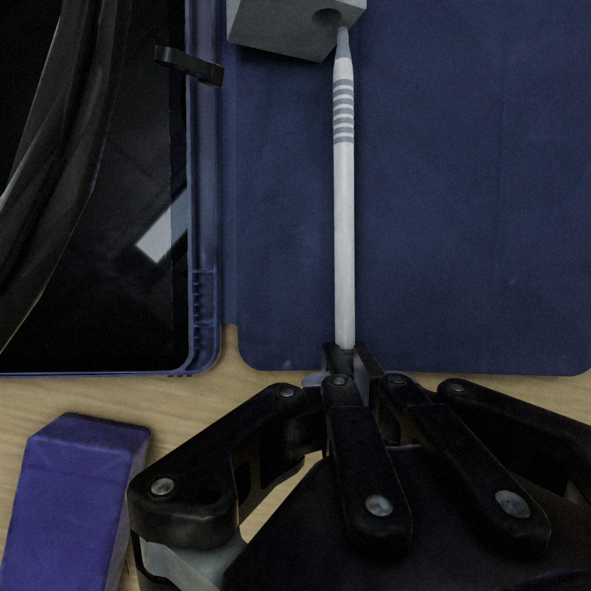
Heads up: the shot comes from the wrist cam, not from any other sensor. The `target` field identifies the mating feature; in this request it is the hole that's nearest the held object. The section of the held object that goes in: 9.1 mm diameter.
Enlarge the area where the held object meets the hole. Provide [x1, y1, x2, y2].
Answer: [280, 10, 390, 120]
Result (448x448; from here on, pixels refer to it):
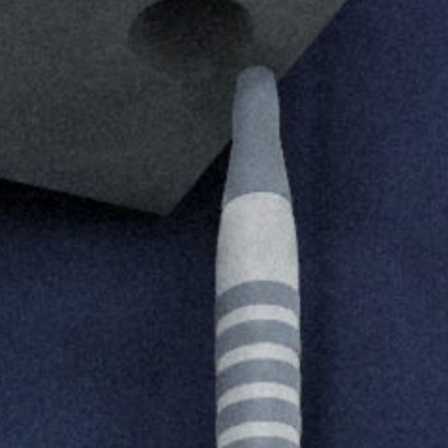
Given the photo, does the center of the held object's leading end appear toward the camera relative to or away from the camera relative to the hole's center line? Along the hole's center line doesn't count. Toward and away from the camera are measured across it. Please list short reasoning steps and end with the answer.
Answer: Leading end at (255, 72), hole at (190, 38)
Gap along the axis ≈ 2.0 mm
Pushed straight in, it lands at (255, 52)
Its miss has a component of 19.4 px away from the camera
Scale that way ≈ 6.37 px/mm
Offset = 19.4 / 6.37 = 3.0 mm
So: away
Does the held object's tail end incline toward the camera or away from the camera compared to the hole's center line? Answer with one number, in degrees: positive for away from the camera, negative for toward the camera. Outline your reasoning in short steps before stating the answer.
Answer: If it were straight, the held object would be seen about 58° from end-on
It's seen about 56° from end-on
Its tail end leans 58 - 56 = 2° toward the camera, so its leading end points away from the camera
So: -2
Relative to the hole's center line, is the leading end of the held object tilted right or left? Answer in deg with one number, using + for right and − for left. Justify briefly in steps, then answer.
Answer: Leading end at (255, 72)
30 mm back along its center line: (258, 359)
If it were straight, that would be at (255, 363)
The difference has a component of 2.8 px right
At about 9.29 px/mm, that's 2.8 / 9.29 = 0.3 mm
Its tail end leans asin(0.3 / 30) = 1° that way, so its leading end points left
So: -1
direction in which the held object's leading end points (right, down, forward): [-0.02, -1.00, -0.04]
